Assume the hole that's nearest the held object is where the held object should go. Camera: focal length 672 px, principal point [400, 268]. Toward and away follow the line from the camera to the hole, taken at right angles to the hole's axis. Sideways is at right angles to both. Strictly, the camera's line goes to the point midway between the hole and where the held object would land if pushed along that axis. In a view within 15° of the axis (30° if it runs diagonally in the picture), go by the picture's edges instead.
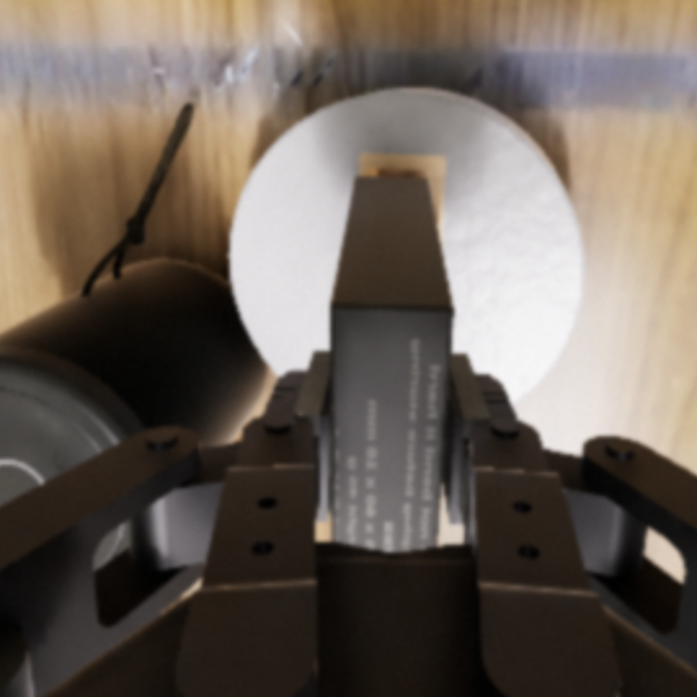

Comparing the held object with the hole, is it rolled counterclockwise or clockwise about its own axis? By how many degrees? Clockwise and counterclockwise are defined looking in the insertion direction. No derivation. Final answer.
1° clockwise
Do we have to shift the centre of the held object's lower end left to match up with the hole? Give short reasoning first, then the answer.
Leading end at [388, 280], hole at [400, 276]
Gap along the axis ≈ 5.3 mm
Pushed straight in, it lands at [391, 276]
Its miss has a component of 8.4 px left
Scale that way ≈ 3.02 px/mm
Offset = 8.4 / 3.02 = 2.8 mm
Final answer: No
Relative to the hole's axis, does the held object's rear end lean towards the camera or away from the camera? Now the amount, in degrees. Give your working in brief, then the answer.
Leading end at [388, 280]
50 mm back along its center line: [387, 358]
If it were straight, that would be at [355, 341]
The difference has a component of 2.0 px away from the camera
At about 3.55 px/mm, that's 2.0 / 3.55 = 0.6 mm
Its rear end leans asin(0.6 / 50) = 1° that way, so its leading end points towards the camera
Final answer: 1° away
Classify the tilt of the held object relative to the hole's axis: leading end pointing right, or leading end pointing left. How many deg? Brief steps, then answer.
Leading end at [388, 280]
50 mm back along its center line: [387, 358]
If it were straight, that would be at [355, 341]
The difference has a component of 36.4 px right
At about 3.93 px/mm, that's 36.4 / 3.93 = 9.3 mm
Its rear end leans asin(9.3 / 50) = 11° that way, so its leading end points left
Final answer: 11° left
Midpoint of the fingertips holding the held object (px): [389, 402]
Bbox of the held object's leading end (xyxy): [353, 175, 428, 374]
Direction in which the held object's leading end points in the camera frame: [-0.01, -0.38, 0.93]
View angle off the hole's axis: 20°
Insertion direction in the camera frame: [0.15, -0.29, 0.95]
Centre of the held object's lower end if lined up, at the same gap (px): [397, 281]
